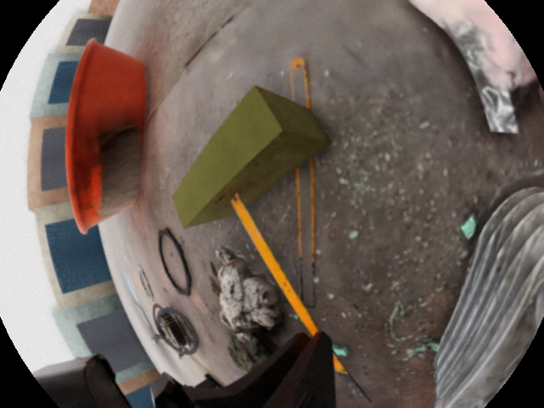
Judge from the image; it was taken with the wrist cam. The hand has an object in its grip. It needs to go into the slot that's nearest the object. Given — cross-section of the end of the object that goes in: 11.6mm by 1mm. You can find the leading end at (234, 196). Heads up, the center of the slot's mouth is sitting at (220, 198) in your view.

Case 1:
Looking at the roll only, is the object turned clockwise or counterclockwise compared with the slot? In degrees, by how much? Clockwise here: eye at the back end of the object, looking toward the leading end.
13 degrees counterclockwise
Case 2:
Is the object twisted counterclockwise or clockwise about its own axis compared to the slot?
counterclockwise
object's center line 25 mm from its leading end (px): (255, 234)
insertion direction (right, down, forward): [-0.43, -0.89, 0.17]
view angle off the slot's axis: 73 degrees
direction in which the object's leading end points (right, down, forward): [-0.51, -0.85, 0.16]
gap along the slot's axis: 2.6 mm
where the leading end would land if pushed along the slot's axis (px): (232, 192)
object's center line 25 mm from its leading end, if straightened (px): (252, 236)
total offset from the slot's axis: 7.6 mm
